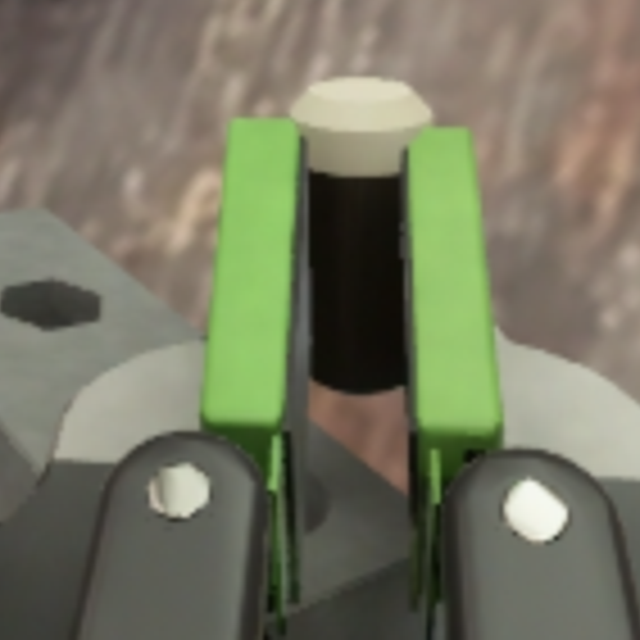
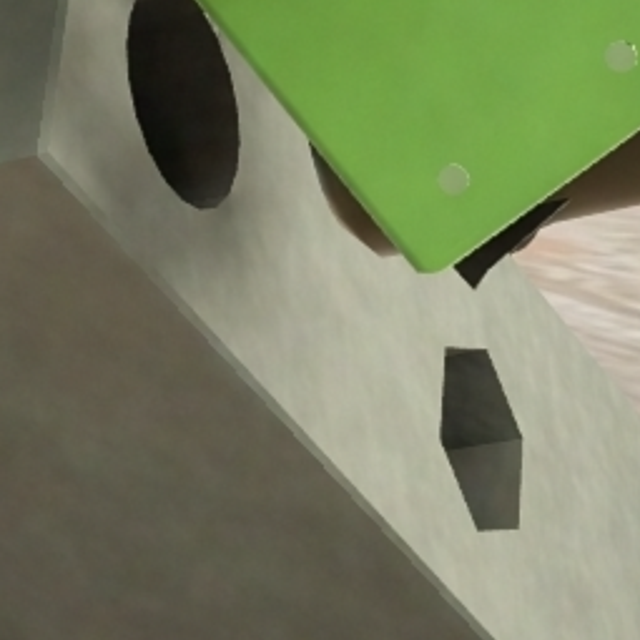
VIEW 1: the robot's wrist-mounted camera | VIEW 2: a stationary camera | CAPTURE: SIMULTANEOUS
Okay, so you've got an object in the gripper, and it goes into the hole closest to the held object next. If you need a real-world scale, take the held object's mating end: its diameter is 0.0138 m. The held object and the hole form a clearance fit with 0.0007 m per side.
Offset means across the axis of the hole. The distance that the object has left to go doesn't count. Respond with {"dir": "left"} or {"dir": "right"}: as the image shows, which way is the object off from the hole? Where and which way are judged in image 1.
{"dir": "right"}
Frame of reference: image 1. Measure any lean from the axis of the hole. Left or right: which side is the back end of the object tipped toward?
Left
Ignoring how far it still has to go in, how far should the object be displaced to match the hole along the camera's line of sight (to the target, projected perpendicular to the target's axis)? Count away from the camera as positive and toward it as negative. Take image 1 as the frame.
-4.5 mm
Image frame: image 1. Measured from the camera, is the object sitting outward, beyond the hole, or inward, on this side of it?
Outward
